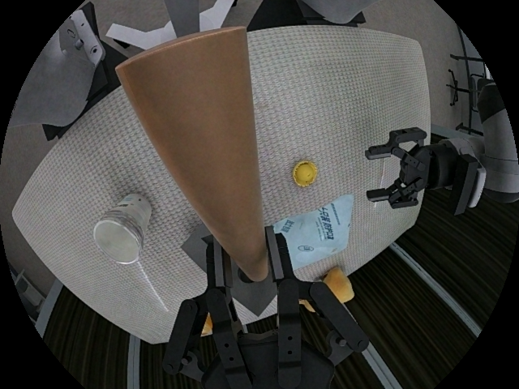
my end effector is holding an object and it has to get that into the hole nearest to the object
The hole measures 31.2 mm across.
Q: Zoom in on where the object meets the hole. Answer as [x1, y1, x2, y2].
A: [200, 220, 300, 320]
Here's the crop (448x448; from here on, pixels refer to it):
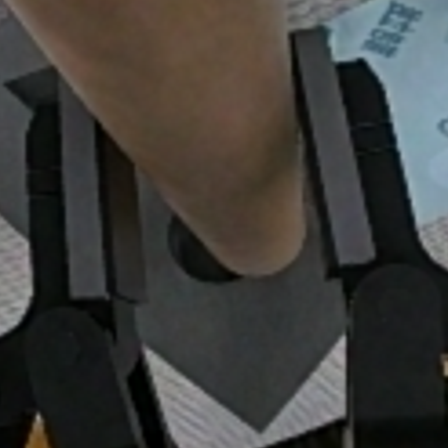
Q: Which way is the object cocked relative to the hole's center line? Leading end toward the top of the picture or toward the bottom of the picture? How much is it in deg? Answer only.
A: 0°
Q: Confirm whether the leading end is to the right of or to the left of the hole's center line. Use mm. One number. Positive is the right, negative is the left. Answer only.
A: 13.0
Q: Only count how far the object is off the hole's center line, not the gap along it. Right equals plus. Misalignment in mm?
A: 13.0 mm
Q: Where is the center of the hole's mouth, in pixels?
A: (217, 235)
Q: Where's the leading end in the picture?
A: (256, 230)
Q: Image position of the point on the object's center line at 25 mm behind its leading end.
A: (249, 215)
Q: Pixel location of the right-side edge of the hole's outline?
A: (267, 235)
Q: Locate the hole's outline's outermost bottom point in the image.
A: (216, 283)
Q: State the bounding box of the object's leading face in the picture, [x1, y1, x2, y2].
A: [208, 185, 304, 276]
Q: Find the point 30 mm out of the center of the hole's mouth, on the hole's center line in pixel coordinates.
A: (205, 219)
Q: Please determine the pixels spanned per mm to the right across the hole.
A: 3.2
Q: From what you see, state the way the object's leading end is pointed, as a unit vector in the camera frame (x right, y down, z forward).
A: [0.06, 0.55, 0.83]
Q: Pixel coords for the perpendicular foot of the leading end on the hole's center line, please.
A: (212, 229)
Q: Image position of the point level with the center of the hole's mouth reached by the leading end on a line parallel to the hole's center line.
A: (258, 236)
